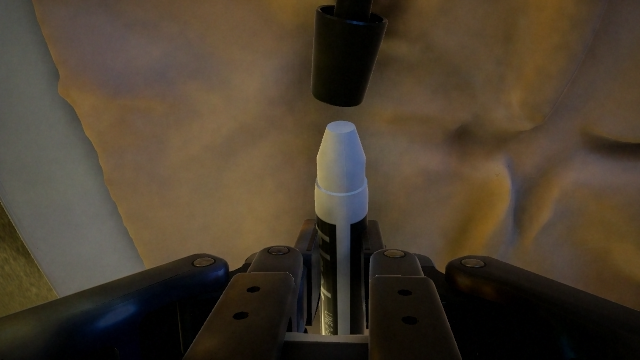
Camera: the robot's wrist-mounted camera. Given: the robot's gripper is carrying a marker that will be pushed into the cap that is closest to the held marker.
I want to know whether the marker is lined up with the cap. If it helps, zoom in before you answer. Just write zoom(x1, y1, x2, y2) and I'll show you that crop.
zoom(250, 40, 480, 270)
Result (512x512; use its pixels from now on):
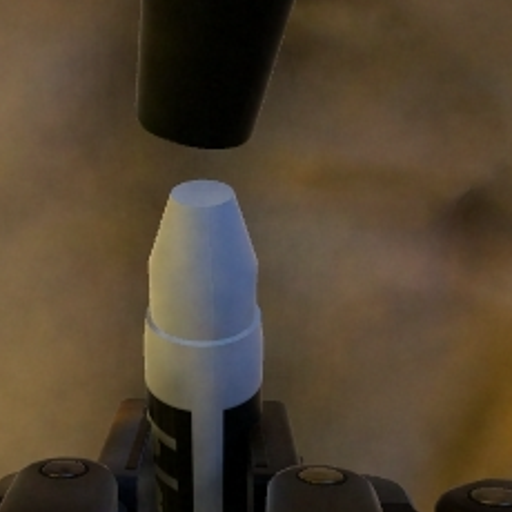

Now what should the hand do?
Tilt the marker's tail end 11° left, pivoting on its leading end. Move the marker 2.7 mm left and 9.8 mm farther from the camera. Then push it straight in.
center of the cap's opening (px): x=194, y=124
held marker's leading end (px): x=202, y=192
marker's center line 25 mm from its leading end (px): x=203, y=354
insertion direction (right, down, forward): [0.15, -0.82, -0.55]
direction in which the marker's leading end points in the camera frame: [-0.04, -0.84, -0.54]
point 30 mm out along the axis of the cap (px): x=160, y=310
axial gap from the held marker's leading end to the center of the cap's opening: 4.9 mm
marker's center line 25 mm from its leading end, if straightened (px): x=171, y=350
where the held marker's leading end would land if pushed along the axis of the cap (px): x=209, y=157
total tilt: 11°
